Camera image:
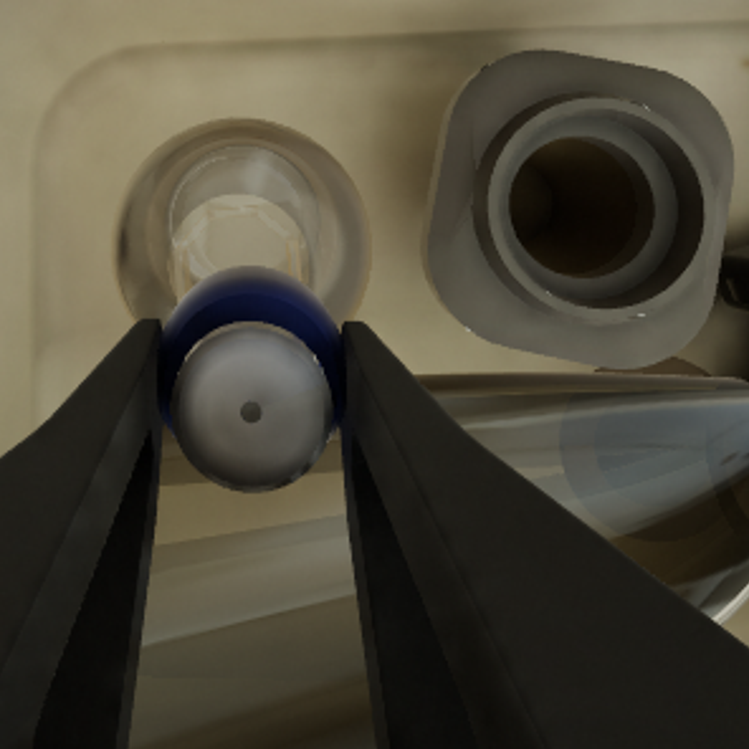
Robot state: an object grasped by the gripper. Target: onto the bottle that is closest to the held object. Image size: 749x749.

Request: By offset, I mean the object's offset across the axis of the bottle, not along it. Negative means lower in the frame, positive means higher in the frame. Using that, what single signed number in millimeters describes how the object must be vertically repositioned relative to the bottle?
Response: +11.6 mm

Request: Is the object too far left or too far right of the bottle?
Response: right

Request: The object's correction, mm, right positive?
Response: -2.0 mm

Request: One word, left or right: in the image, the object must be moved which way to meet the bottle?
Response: left
